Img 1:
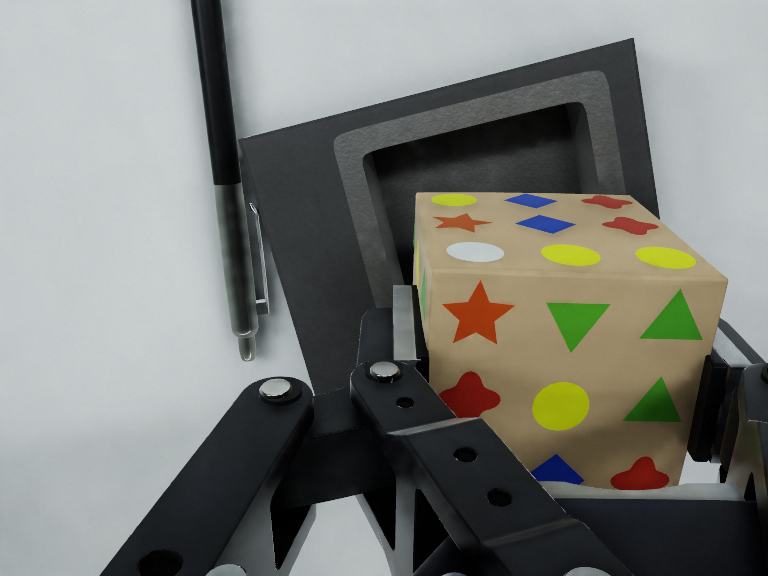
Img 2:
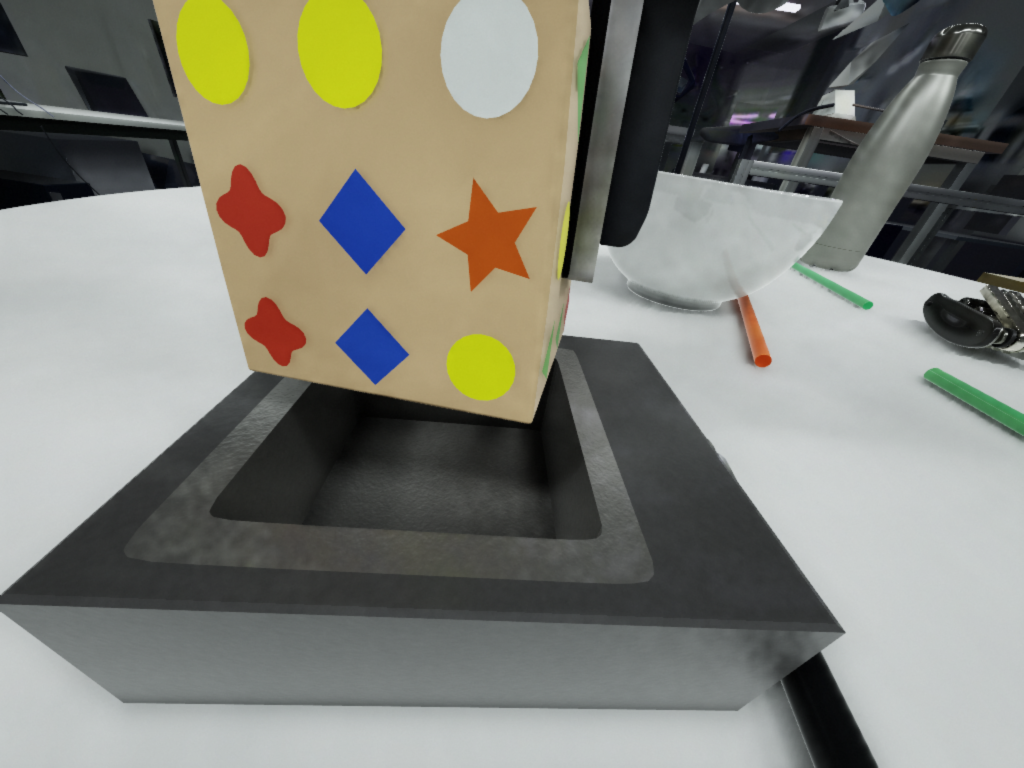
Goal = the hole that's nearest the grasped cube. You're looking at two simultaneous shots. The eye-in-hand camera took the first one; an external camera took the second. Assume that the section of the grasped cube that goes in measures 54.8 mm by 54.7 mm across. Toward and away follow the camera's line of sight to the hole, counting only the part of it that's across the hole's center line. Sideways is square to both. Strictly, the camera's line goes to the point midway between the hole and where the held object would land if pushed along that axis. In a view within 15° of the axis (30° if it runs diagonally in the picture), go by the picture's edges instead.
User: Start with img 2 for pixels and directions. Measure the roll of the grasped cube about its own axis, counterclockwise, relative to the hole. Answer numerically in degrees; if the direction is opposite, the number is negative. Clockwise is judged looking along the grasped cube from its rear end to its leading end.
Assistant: -15

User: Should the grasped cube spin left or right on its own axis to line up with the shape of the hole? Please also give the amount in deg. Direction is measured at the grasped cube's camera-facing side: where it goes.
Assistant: 15 degrees right

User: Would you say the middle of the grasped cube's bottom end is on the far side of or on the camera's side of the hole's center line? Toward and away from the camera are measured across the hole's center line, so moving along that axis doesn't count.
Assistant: Far side

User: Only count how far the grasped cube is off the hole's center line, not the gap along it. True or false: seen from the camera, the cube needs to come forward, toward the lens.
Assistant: True

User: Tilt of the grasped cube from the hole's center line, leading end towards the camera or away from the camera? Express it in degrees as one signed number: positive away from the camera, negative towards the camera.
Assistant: -8

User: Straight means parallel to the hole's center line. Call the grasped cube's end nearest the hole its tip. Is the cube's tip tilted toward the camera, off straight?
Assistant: Yes.

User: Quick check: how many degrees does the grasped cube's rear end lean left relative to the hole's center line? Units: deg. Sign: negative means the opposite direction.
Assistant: 1
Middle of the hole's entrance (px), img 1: [492, 235]
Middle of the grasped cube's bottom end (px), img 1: [514, 289]
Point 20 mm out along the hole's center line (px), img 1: [499, 252]
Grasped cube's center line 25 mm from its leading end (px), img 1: [531, 333]
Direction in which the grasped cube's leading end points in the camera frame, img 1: [0.01, -0.40, 0.92]
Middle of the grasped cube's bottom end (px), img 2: [440, 350]
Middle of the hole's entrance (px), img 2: [441, 409]
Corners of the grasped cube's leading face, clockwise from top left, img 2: [245, 373], [395, 310], [563, 335], [530, 430]
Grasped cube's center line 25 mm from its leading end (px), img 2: [440, 237]
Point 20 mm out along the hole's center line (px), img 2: [442, 324]
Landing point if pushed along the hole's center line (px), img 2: [440, 374]
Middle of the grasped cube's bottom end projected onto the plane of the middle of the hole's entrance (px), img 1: [511, 282]
